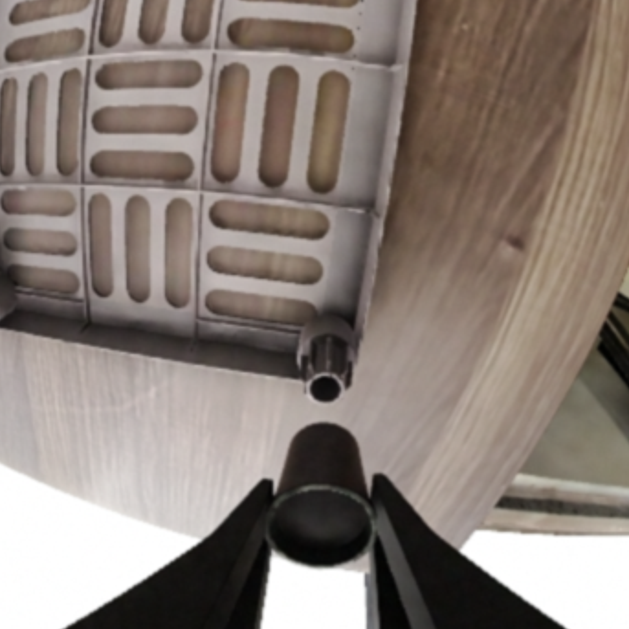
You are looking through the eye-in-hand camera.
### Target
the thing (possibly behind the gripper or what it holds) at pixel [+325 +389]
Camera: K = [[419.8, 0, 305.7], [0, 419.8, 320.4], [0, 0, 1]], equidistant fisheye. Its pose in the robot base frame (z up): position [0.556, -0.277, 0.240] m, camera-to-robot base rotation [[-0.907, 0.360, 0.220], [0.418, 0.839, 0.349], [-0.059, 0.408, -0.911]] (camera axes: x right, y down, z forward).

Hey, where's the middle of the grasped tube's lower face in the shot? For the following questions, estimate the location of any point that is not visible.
[323, 451]

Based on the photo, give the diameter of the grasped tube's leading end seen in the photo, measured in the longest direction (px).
70 px

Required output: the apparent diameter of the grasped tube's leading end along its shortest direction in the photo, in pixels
60 px

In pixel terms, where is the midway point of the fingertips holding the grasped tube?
[322, 493]

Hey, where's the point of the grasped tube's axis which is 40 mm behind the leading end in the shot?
[320, 531]

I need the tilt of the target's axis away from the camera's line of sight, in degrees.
33.4°

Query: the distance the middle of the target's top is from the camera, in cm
15.2 cm

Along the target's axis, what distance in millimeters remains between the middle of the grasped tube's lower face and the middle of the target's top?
24.9 mm

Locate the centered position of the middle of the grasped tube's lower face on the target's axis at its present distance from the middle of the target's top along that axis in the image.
[323, 432]

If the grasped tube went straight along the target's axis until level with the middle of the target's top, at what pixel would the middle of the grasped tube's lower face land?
[325, 406]

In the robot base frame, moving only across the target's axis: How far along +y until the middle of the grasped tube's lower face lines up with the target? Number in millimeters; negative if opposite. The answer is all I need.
-7.3

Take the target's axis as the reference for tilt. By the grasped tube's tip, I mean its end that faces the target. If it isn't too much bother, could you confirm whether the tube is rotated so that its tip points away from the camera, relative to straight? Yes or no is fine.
Yes

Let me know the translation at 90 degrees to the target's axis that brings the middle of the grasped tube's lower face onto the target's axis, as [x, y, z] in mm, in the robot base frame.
[-3.0, -7.3, 0.0]

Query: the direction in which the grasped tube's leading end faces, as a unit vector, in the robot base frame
[0.09, 0.20, -0.98]

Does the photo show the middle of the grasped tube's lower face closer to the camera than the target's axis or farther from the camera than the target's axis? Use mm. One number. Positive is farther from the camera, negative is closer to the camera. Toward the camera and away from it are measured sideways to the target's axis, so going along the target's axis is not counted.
7.9

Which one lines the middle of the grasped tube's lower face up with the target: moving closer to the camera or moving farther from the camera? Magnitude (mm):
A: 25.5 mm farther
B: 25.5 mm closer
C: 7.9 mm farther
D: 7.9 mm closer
D
